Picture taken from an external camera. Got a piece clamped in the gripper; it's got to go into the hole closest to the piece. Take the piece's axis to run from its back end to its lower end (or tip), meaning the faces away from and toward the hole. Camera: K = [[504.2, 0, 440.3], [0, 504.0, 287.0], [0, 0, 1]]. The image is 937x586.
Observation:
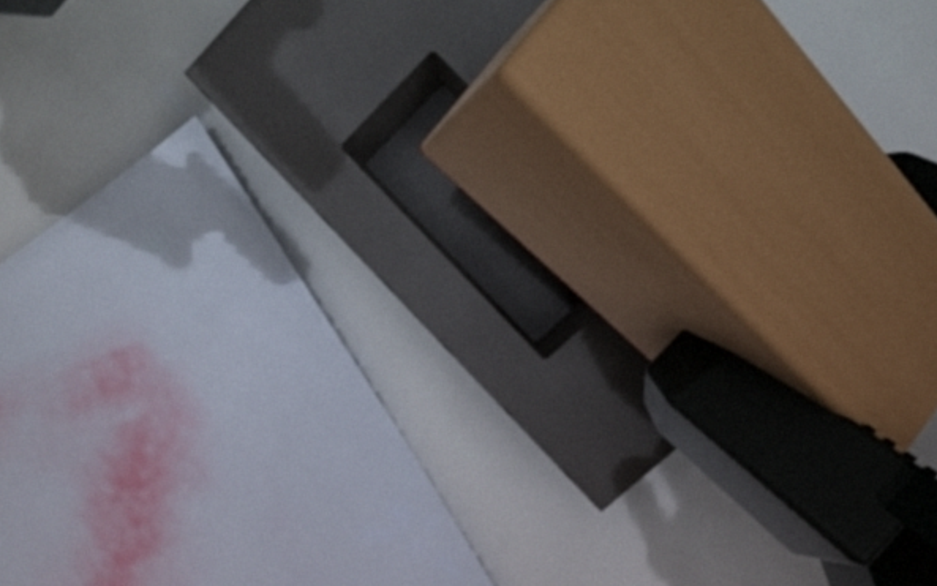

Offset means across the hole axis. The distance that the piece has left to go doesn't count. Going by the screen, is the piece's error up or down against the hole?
The error is down on the screen.

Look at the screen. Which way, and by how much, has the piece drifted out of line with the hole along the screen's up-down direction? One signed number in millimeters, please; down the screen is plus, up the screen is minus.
+3.4 mm

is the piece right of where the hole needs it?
yes

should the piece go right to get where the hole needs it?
no

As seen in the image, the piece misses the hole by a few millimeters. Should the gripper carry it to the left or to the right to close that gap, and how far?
To the left, 12.9 mm

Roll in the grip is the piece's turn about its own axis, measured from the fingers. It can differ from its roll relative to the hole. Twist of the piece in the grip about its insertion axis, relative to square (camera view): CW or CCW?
CCW

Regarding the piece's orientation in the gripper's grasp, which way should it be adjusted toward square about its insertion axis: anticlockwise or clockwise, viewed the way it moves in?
Clockwise

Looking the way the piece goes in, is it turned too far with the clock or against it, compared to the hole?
Against it

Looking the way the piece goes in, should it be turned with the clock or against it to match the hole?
With it

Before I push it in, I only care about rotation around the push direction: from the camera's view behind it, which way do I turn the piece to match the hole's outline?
Clockwise

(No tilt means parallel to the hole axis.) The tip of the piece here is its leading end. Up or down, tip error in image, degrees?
Up 2°

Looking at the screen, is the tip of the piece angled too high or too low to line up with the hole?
Too high

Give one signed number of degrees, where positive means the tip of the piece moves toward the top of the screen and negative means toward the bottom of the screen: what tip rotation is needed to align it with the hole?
-2

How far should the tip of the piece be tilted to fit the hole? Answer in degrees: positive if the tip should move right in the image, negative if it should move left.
+18°
